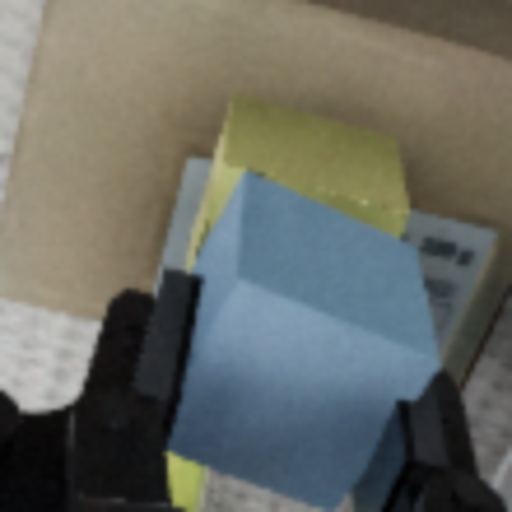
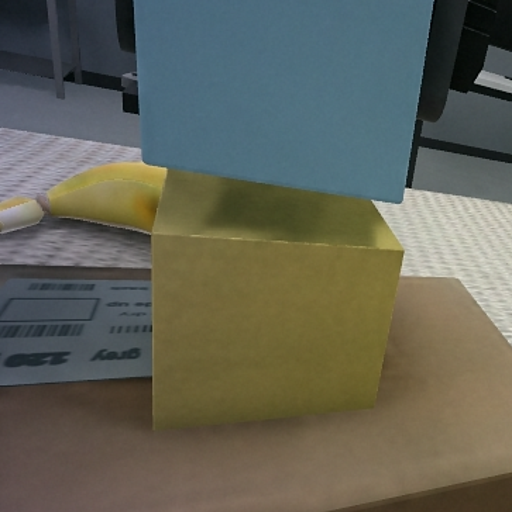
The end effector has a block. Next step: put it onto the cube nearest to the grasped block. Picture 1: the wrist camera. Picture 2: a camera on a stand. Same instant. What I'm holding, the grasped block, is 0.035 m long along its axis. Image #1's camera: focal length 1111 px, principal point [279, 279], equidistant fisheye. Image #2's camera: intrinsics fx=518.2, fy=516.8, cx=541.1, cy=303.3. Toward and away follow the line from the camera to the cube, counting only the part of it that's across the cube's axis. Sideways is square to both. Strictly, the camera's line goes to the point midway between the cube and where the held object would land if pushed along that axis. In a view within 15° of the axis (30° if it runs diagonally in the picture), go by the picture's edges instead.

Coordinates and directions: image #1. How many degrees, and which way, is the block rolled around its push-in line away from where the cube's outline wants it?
10.3° clockwise.
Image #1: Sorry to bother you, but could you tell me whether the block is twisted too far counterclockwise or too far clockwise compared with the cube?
Clockwise
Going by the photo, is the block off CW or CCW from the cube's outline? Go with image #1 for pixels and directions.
It's off 10.3° CW.
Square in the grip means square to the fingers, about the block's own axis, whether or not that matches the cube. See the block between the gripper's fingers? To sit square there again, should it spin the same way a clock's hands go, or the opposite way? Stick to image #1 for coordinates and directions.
It should spin the opposite way to a clock's hands, by 10.7°.
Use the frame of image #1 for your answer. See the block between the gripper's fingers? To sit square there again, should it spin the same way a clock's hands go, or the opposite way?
It should spin the opposite way to a clock's hands, by 10.7°.
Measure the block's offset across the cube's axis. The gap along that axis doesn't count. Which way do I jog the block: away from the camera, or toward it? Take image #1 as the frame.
away
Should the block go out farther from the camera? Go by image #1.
Yes
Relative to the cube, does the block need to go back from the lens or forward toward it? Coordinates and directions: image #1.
Back from the lens, 2.2 mm.
